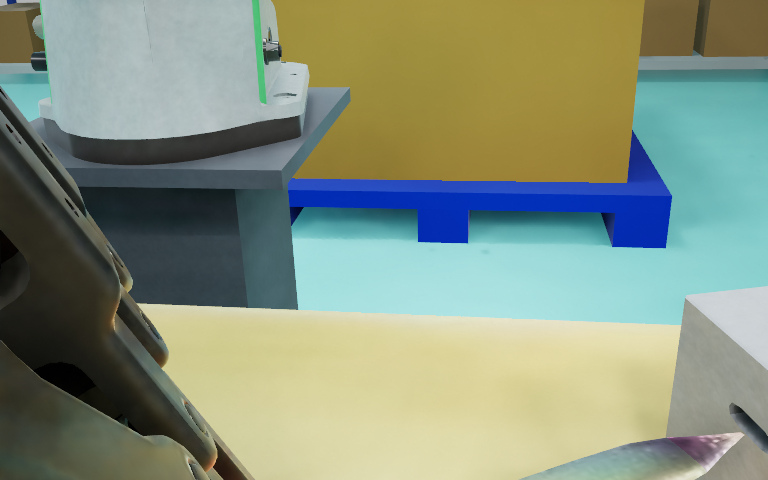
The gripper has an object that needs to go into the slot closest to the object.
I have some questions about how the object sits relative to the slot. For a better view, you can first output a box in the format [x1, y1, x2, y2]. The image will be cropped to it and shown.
[538, 250, 768, 480]
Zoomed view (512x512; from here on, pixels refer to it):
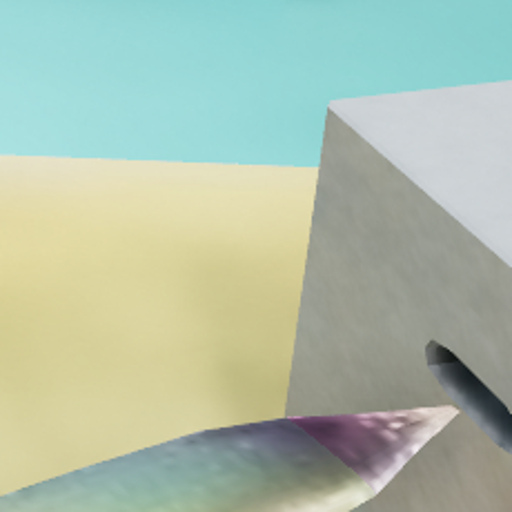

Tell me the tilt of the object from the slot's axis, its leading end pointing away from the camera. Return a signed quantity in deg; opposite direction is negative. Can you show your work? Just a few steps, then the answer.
If it were straight, the object would be seen about 59° from end-on
It's seen about 51° from end-on
Its tail end leans 59 - 51 = 8° toward the camera, so its leading end points away from the camera
=> 8

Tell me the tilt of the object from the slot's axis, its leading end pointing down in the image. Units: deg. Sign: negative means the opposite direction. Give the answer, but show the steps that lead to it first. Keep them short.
Leading end at (455, 408)
20 mm back along its center line: (282, 471)
If it were straight, that would be at (253, 436)
The difference has a component of 37.6 px down in the image
At about 11.73 px/mm, that's 37.6 / 11.73 = 3.2 mm
Its tail end leans asin(3.2 / 20) = 9° that way, so its leading end points up in the image
=> -9
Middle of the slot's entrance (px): (473, 397)
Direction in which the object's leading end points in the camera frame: [0.92, -0.19, 0.33]
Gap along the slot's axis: 1.7 mm
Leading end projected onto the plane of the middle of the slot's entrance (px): (472, 406)
